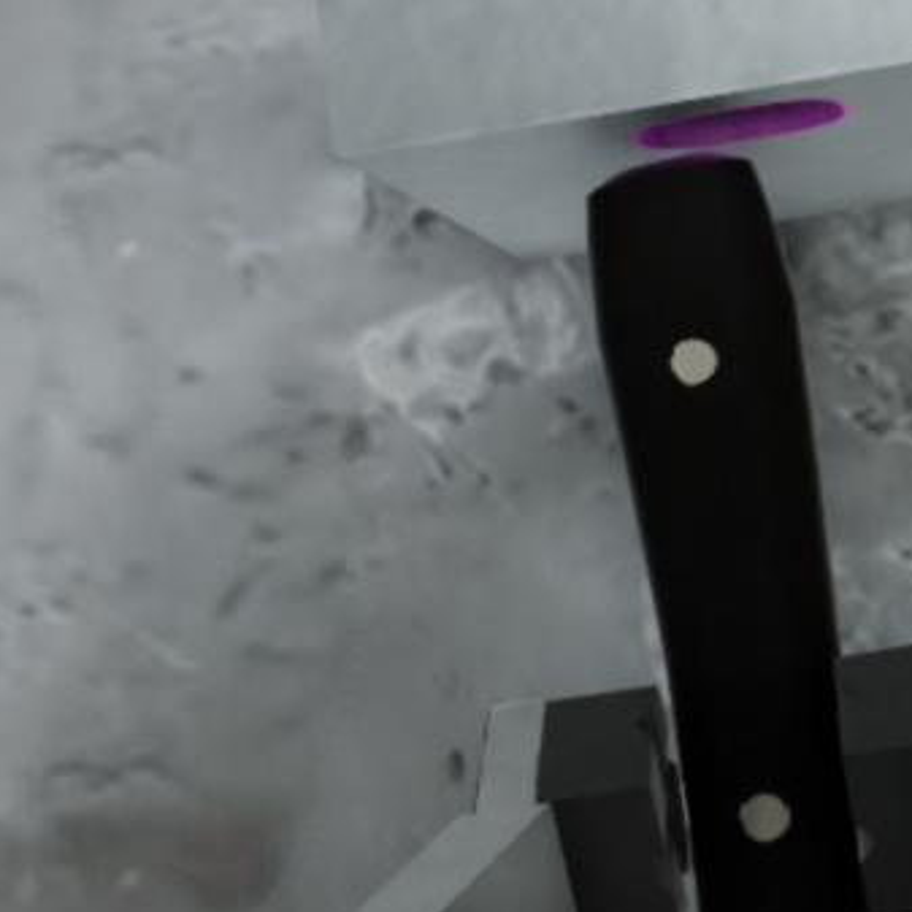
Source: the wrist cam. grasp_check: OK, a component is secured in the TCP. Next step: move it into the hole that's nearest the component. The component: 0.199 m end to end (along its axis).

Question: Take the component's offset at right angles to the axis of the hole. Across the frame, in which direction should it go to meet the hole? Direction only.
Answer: right
